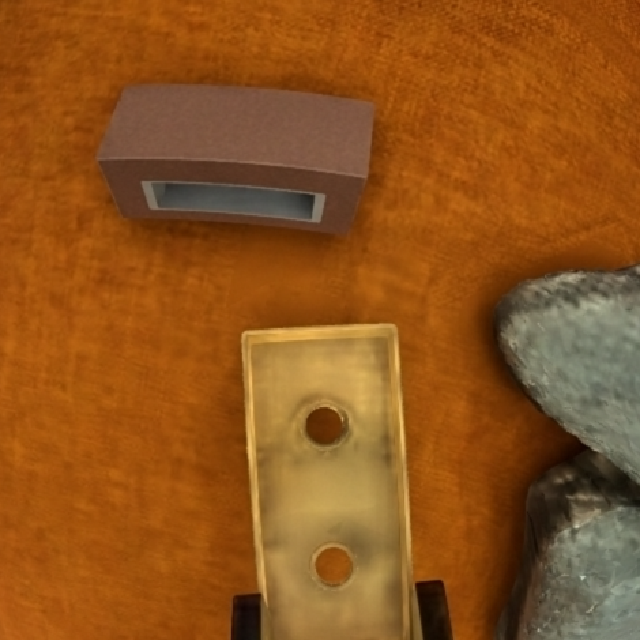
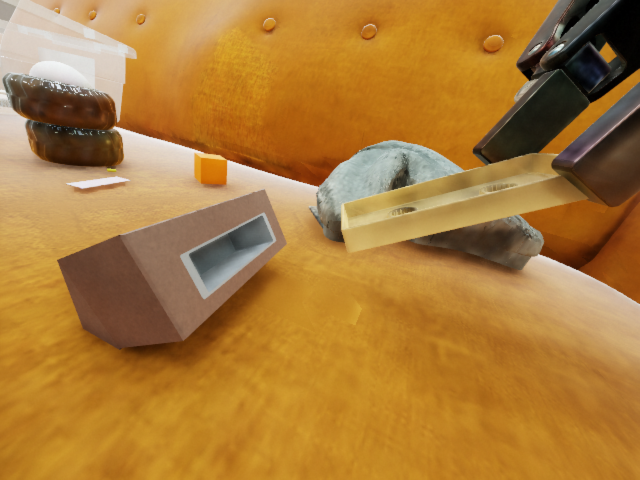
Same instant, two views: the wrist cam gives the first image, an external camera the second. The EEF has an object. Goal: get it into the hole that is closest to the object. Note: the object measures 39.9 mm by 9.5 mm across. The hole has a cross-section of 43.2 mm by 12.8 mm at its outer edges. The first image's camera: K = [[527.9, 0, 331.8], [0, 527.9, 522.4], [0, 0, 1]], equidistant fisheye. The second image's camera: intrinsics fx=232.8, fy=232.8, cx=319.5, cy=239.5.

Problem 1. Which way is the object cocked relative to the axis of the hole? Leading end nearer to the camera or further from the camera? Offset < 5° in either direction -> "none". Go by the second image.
nearer
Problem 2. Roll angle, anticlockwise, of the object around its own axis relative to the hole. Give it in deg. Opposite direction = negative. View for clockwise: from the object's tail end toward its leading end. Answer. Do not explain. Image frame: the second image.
+4
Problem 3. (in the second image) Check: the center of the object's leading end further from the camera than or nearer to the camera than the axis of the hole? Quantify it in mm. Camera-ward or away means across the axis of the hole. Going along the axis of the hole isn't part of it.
28.9 mm further
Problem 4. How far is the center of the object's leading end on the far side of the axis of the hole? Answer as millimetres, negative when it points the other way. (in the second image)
+28.9
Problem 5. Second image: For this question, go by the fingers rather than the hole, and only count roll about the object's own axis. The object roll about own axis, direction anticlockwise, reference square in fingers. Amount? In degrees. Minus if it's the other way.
-3
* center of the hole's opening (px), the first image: (232, 199)
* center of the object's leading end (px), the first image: (319, 330)
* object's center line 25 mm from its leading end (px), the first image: (324, 423)
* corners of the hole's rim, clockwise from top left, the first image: (150, 182), (315, 194), (311, 220), (158, 208)
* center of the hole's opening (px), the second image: (241, 246)
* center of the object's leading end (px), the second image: (343, 224)
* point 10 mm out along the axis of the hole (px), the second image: (263, 239)
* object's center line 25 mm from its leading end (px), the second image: (401, 210)
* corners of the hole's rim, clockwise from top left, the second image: (188, 254), (262, 215), (273, 241), (208, 292)
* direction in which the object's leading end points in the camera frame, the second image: [-0.96, 0.23, 0.18]
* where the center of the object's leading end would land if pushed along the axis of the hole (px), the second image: (281, 241)
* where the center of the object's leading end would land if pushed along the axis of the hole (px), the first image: (331, 228)
